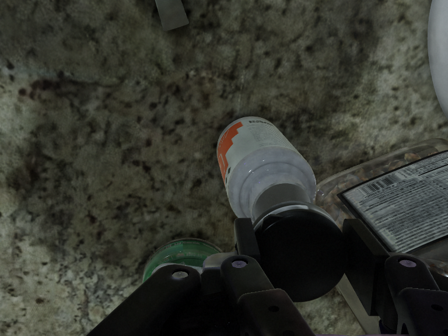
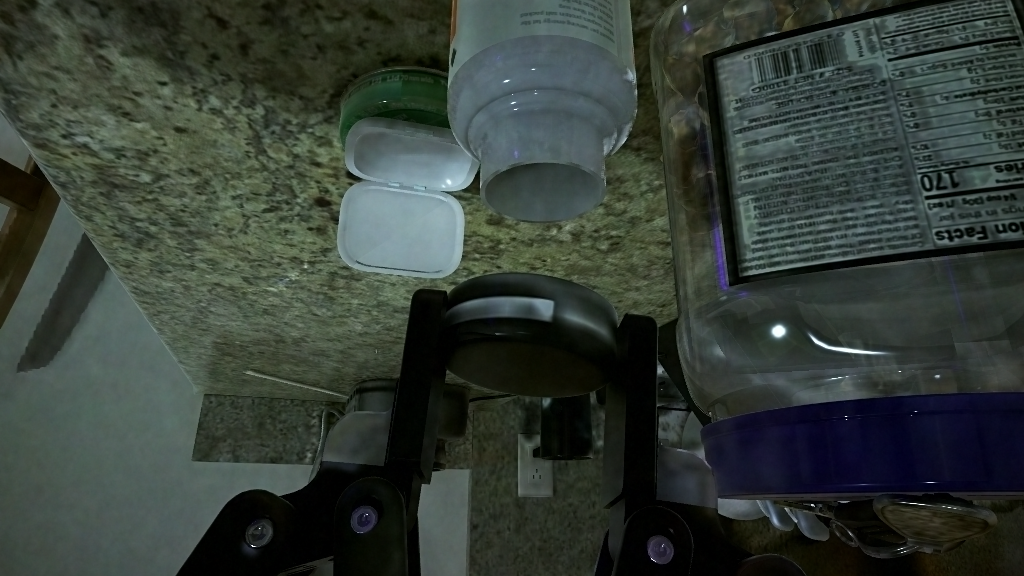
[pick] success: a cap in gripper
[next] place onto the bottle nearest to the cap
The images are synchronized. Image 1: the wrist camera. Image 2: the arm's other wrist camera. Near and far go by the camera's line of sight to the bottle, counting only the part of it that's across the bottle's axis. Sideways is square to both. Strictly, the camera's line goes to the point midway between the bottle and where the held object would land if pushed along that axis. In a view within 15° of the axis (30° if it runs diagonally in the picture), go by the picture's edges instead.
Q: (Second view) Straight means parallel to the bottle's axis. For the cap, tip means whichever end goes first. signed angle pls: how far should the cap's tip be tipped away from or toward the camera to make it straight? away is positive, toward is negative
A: -7°

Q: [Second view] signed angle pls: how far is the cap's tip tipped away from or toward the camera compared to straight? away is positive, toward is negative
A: +7°

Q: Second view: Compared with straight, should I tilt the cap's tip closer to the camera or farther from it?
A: Closer to the camera.

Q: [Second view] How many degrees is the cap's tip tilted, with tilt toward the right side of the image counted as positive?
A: 6°

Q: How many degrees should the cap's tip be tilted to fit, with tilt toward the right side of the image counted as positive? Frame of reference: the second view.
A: -6°

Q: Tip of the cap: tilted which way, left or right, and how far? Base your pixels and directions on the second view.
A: 6° to the right

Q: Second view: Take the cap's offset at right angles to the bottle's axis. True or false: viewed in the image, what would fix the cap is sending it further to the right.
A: True

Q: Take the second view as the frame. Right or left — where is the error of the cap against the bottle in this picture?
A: Left
